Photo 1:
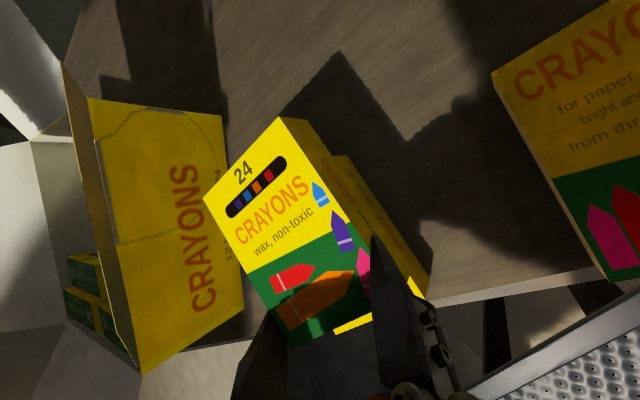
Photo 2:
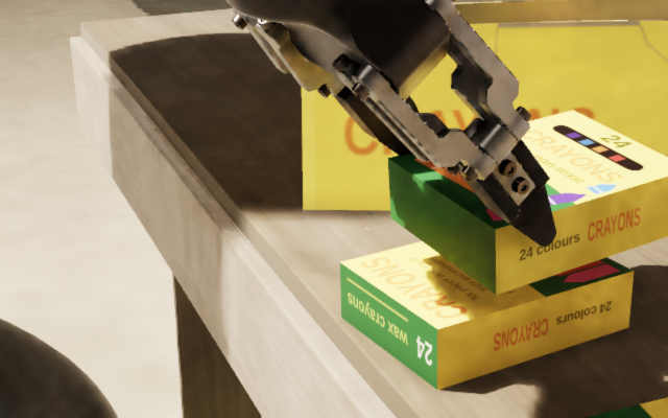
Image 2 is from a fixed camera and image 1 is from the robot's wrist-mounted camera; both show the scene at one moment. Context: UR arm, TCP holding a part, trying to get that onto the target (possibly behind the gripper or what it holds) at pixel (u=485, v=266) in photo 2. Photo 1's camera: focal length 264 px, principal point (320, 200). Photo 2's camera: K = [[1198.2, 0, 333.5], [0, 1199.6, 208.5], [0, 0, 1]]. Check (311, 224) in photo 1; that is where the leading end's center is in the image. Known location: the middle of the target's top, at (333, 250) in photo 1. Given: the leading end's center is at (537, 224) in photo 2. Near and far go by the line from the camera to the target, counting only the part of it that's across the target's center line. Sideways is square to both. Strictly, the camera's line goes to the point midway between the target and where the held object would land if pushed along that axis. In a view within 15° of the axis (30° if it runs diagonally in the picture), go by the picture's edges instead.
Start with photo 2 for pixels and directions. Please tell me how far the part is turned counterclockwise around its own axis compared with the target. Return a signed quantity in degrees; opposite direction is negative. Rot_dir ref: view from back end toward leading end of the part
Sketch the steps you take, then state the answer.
Across its leading end, its midline runs from (440, 254) to (626, 196)
Matched to the target, that would run from (439, 253) to (627, 197)
So it's rolled about 1° counterclockwise
Final answer: 1

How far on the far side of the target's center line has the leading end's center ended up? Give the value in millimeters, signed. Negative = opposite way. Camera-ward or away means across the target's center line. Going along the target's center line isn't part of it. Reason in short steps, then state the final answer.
Photo 2: leading end at (537, 224), target at (485, 266)
Photo 1: leading end at (311, 224), target at (333, 250)
Let g be the gap along the axis, d the offset away from photo 2's camera, and s the offset to the right in photo 2
s ≈ 19.7 mm
In photo 2 it looks 17.8 mm out along the axis: 0.91 g + 0.42 d - 0.01 s = 17.8
In photo 1 it looks -19.1 mm across the axis (down is positive): -0.64 d - 0.77 s = -19.1
Solving: g = 16.9 mm, d = 6.1 mm
Final answer: 6.1

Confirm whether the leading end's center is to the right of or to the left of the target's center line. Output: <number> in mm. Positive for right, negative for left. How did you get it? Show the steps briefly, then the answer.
Leading end at (537, 224), target at (485, 266)
Gap along the axis ≈ 17.0 mm
Pushed straight on, it lands at (535, 263)
Its miss has a component of 49.4 px right
Scale that way ≈ 2.51 px/mm
Offset = 49.4 / 2.51 = 19.7 mm
Final answer: 19.7

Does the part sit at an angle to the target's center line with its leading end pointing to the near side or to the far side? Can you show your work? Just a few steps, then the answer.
Leading end at (537, 224)
20 mm back along its center line: (541, 178)
If it were straight, that would be at (540, 177)
The difference has a component of 1.6 px to the near side
At about 0.89 px/mm, that's 1.6 / 0.89 = 1.8 mm
Its back end leans asin(1.8 / 20) = 5° that way, so its leading end points to the far side
Final answer: Far side
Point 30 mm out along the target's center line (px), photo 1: (306, 266)
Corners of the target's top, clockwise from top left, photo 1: (265, 213), (331, 155), (426, 300), (335, 335)
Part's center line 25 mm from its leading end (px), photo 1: (286, 234)
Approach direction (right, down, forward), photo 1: [0.53, -0.14, 0.84]
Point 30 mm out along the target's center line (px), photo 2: (488, 196)
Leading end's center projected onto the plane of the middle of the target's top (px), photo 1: (325, 218)
